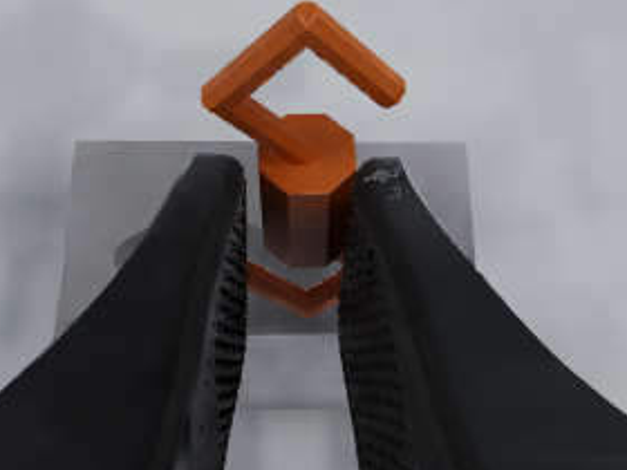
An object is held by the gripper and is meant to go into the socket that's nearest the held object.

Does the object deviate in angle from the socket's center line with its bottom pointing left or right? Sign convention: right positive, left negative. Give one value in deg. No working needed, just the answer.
-1
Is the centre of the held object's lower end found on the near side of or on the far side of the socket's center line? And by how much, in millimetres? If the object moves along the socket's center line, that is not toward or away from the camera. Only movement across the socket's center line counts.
11.8 mm to the near side
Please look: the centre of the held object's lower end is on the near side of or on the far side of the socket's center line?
Near side
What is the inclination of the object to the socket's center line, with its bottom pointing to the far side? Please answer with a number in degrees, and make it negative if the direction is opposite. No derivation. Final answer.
-3
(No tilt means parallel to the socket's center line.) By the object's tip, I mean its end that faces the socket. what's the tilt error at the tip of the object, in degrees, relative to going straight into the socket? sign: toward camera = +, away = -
+3°
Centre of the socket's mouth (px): (202, 256)
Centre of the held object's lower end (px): (307, 310)
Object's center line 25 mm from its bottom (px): (307, 225)
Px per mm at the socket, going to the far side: 5.9
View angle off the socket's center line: 26 degrees
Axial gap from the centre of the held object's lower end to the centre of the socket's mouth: 2.4 mm
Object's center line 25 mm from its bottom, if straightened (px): (306, 235)
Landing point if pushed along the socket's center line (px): (307, 316)
